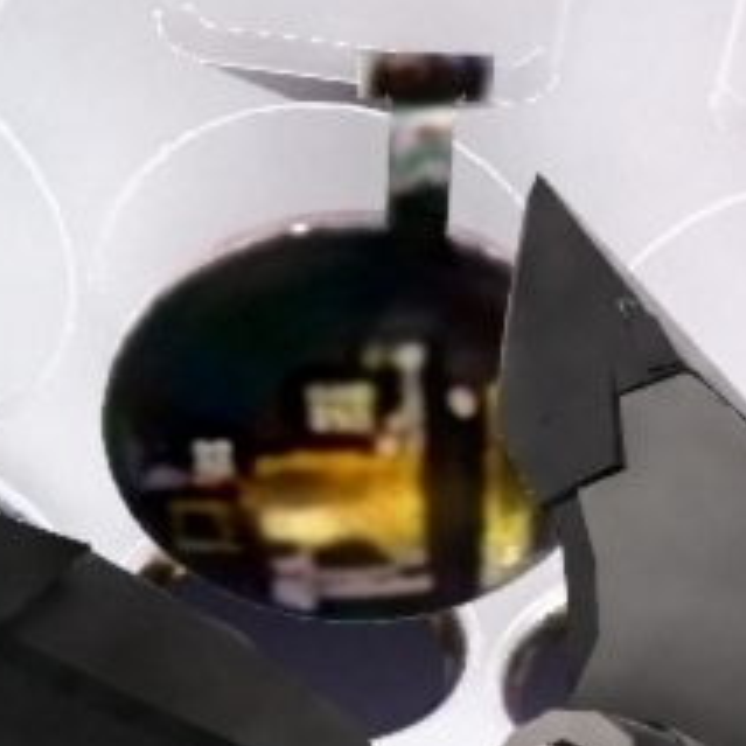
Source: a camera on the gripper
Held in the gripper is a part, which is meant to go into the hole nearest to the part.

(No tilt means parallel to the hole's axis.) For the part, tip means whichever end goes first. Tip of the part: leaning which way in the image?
Left
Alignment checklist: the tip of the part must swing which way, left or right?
right
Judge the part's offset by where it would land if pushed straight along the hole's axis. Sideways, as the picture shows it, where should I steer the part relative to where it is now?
Further left
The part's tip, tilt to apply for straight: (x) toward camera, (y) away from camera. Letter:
x
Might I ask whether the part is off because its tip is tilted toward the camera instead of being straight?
No
